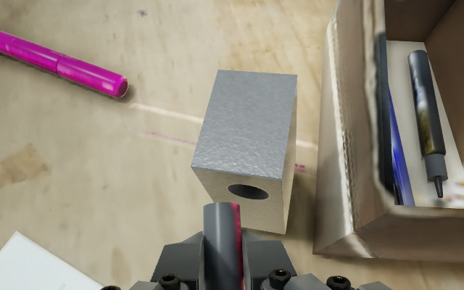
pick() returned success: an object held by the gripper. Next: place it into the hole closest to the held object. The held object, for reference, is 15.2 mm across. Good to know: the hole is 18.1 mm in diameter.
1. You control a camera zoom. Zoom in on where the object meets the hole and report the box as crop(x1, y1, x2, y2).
crop(100, 90, 300, 290)
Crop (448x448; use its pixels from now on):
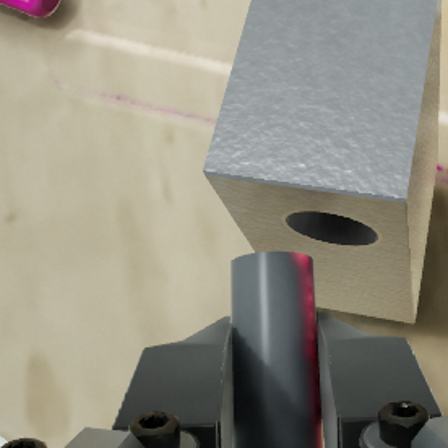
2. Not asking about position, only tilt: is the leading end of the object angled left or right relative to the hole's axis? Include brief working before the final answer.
Leading end at (271, 262)
30 mm back along its center line: (277, 437)
If it were straight, that would be at (232, 433)
The difference has a component of 44.7 px right
At about 5.94 px/mm, that's 44.7 / 5.94 = 7.5 mm
Its rear end leans asin(7.5 / 30) = 14° that way, so its leading end points left
So: left
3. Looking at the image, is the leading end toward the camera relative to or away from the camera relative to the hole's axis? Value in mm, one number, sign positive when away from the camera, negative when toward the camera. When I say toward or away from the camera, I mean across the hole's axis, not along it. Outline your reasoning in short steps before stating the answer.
Leading end at (271, 262), hole at (331, 229)
Gap along the axis ≈ 9.4 mm
Pushed straight in, it lands at (282, 214)
Its miss has a component of 4.1 px toward the camera
Scale that way ≈ 1.63 px/mm
Offset = 4.1 / 1.63 = 2.5 mm
So: -2.5
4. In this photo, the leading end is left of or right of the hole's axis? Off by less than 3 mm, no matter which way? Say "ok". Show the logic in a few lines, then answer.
Leading end at (271, 262), hole at (331, 229)
Gap along the axis ≈ 9.4 mm
Pushed straight in, it lands at (282, 214)
Its miss has a component of 51.0 px left
Scale that way ≈ 5.22 px/mm
Offset = 51.0 / 5.22 = 9.8 mm
So: left
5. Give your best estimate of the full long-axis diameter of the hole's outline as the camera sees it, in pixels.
94 px
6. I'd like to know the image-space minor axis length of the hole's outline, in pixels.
29 px
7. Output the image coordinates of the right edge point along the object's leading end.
(313, 260)
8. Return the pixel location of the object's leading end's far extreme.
(270, 271)
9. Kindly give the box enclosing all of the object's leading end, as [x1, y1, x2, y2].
[230, 251, 313, 271]
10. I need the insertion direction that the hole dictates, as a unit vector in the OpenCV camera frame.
[0.21, -0.88, 0.42]
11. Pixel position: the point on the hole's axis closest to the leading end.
(322, 276)
